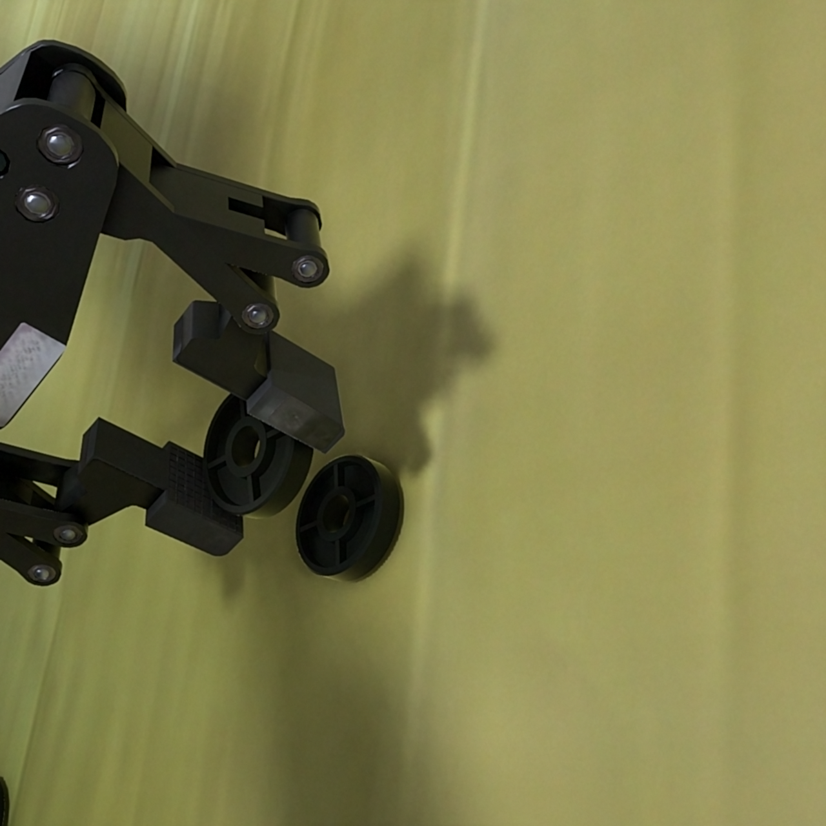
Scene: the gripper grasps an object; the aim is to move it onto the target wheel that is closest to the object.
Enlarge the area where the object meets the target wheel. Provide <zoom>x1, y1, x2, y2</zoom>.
<zoom>170, 310, 470, 610</zoom>
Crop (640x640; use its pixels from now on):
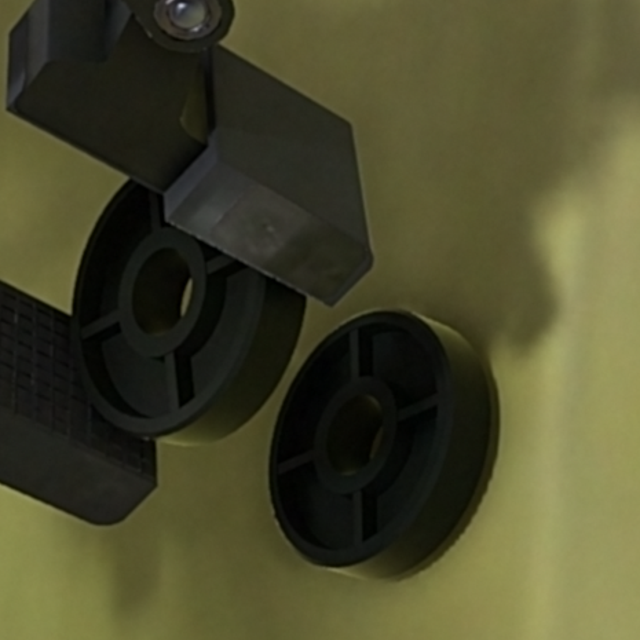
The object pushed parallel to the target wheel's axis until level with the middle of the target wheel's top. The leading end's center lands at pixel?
(382, 368)
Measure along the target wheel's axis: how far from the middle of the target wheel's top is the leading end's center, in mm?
22.1 mm
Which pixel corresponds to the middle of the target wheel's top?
(354, 434)
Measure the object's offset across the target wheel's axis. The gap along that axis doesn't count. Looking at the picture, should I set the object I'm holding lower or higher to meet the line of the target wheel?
lower
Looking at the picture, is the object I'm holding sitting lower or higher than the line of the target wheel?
higher
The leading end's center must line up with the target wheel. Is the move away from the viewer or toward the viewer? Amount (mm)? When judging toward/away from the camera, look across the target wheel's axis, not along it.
0.5 mm away
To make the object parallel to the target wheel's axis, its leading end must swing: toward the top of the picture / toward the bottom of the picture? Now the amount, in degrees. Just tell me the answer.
6° down
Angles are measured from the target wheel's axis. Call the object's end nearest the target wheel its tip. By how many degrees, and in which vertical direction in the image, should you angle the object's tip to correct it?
6° down
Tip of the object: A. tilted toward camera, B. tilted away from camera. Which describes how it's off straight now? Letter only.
B
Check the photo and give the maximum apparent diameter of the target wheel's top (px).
271
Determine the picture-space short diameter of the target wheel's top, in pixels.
171
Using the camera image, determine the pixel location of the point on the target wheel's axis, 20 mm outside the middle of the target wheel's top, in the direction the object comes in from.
(199, 379)
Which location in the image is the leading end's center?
(211, 303)
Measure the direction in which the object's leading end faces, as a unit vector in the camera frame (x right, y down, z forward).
[0.65, 0.20, 0.73]
